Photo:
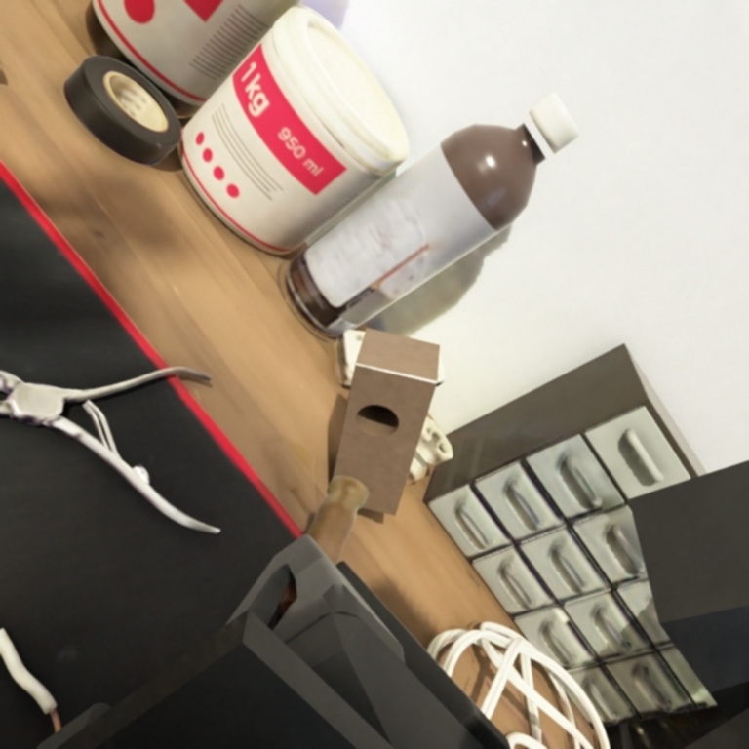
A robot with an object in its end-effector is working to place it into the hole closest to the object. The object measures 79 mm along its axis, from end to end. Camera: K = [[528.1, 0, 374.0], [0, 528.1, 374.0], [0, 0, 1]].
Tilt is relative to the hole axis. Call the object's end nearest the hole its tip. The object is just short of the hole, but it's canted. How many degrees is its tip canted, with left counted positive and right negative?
-8°
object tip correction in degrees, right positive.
-8
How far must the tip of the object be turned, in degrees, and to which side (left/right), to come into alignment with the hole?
8 degrees, left
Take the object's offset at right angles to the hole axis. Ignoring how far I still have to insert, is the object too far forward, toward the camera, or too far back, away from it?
It's too far forward.
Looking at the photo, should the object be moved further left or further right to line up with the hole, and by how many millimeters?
Further right, 5 mm
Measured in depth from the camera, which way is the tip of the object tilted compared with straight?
Toward the camera
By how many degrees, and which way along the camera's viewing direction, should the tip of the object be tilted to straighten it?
4° away from the camera
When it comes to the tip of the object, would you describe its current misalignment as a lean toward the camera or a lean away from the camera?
Toward
